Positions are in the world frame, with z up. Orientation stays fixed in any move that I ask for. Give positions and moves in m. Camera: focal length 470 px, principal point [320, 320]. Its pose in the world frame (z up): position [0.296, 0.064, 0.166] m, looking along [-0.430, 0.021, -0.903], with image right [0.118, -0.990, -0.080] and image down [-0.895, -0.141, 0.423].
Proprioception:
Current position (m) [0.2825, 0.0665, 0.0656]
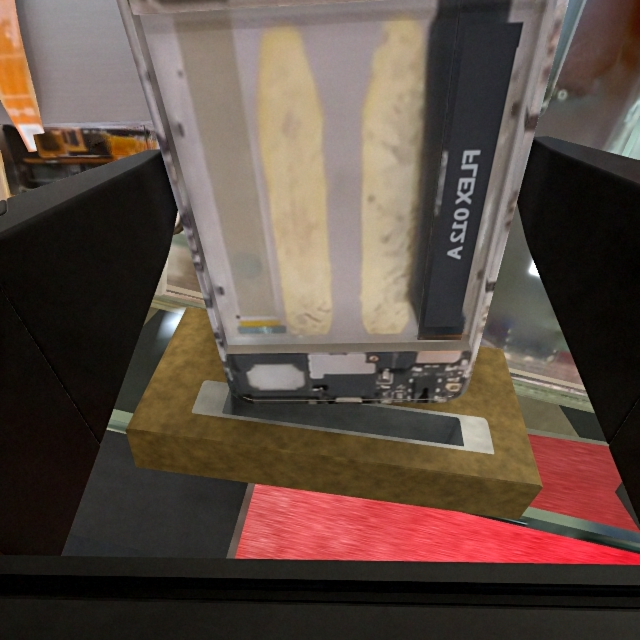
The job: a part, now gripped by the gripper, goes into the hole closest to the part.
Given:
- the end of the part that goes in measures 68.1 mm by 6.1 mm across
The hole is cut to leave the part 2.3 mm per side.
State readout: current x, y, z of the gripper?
[0.2825, 0.0665, 0.0656]
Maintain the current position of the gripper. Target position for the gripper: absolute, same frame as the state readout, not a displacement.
[0.2825, 0.0665, 0.0656]
